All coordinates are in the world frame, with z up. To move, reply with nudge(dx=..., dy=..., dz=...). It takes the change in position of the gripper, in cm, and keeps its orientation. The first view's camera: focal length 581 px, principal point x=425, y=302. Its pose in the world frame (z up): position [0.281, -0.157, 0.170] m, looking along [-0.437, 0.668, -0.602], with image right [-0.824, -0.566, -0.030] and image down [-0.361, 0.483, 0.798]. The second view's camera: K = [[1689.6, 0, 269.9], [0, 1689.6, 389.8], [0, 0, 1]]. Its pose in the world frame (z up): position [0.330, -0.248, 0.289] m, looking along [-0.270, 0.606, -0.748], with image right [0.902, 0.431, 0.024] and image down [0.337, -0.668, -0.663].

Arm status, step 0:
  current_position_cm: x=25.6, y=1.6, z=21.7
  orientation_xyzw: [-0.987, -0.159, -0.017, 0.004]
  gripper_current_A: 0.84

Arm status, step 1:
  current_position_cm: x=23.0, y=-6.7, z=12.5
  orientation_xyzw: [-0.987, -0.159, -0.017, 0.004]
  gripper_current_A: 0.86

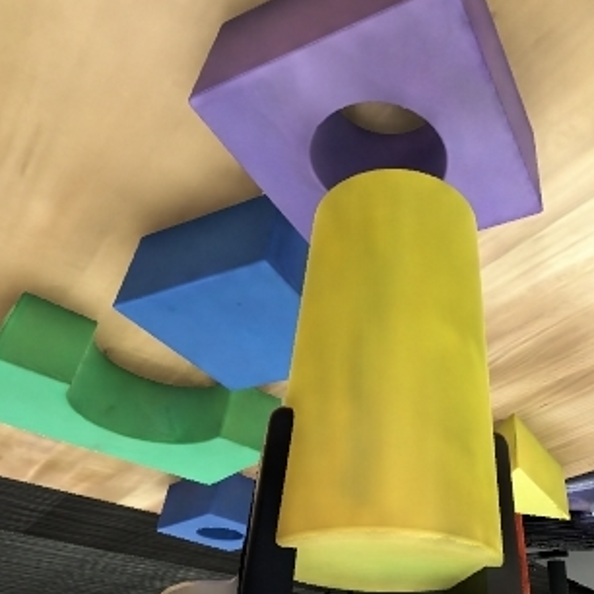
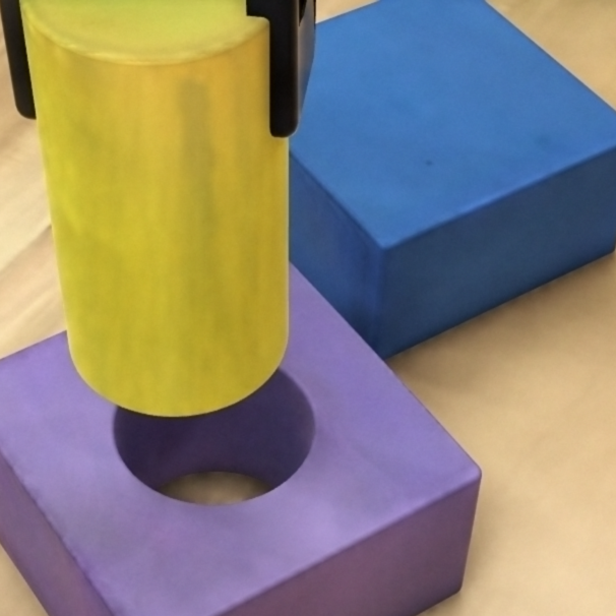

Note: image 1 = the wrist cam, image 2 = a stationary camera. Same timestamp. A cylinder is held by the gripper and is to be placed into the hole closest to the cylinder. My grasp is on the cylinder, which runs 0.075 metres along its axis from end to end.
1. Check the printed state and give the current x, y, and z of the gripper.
x=23.0, y=-6.7, z=12.5

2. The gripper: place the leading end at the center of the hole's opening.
nudge(dx=0.1, dy=1.1, dz=-3.5)

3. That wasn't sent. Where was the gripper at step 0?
x=25.6, y=1.6, z=21.7
